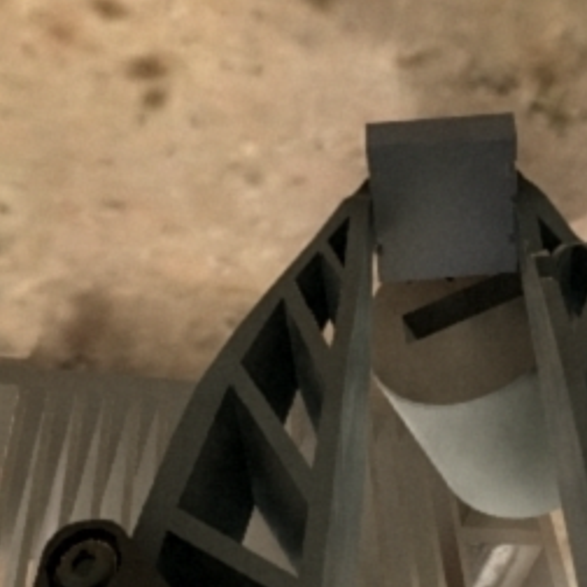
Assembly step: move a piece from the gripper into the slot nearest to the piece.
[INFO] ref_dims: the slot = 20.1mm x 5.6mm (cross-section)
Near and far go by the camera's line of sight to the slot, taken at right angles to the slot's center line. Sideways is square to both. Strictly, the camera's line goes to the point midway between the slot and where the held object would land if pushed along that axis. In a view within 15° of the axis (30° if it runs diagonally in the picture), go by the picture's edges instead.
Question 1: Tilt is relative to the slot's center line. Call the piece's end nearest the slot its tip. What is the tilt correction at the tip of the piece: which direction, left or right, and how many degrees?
Right, 18°
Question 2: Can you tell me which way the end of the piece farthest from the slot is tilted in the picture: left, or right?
Right
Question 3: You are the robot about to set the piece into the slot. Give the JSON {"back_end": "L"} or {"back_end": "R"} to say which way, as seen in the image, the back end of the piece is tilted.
{"back_end": "R"}
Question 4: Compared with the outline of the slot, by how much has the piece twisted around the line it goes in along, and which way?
Clockwise, 6°.
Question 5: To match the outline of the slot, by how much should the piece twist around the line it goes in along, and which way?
Anticlockwise, 6°.
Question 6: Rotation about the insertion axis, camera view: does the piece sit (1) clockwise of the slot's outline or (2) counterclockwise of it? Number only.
1
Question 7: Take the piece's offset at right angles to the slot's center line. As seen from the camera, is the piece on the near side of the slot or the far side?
far
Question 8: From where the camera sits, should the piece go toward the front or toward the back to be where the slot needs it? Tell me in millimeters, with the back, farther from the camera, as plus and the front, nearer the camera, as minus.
-3 mm
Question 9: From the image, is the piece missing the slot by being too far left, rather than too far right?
Yes
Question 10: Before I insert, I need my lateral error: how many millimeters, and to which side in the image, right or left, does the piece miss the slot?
1 mm, left
